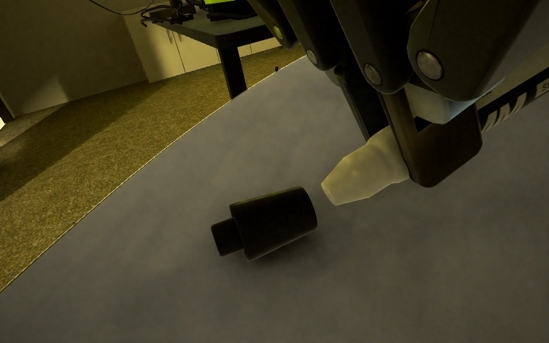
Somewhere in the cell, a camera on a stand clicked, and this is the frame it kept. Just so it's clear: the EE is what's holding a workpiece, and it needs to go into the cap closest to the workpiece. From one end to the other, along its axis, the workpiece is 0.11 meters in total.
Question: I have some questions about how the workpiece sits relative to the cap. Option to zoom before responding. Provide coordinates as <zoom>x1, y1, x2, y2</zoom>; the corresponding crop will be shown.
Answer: <zoom>260, 130, 420, 290</zoom>
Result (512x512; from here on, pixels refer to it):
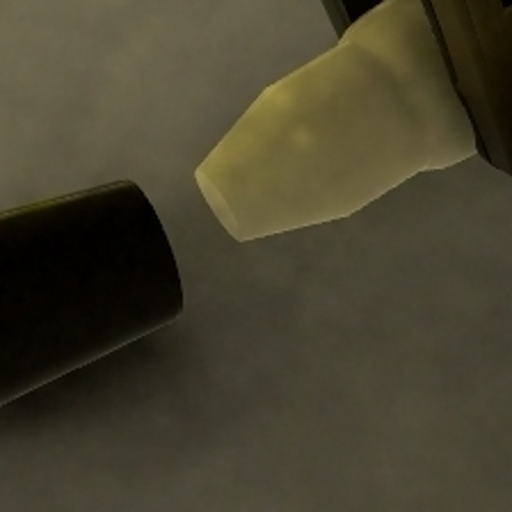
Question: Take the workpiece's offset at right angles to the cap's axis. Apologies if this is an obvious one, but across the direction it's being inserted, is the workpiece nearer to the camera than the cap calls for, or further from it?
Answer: nearer
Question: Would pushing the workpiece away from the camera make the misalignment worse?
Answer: No
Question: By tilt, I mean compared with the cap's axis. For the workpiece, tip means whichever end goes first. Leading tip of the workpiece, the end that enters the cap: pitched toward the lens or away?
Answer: Away
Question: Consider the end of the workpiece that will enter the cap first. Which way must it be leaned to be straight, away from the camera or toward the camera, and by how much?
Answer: Toward the camera, 8°
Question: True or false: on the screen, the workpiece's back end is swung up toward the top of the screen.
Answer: True
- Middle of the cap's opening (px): (147,249)
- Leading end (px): (218,205)
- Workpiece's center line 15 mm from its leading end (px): (348,125)
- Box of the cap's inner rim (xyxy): [118, 181, 179, 317]
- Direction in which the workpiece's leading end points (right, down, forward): [-0.86, 0.51, -0.09]
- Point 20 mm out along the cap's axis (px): (322,184)
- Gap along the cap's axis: 6 mm
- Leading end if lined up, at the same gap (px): (204,228)
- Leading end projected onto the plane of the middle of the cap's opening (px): (157,227)
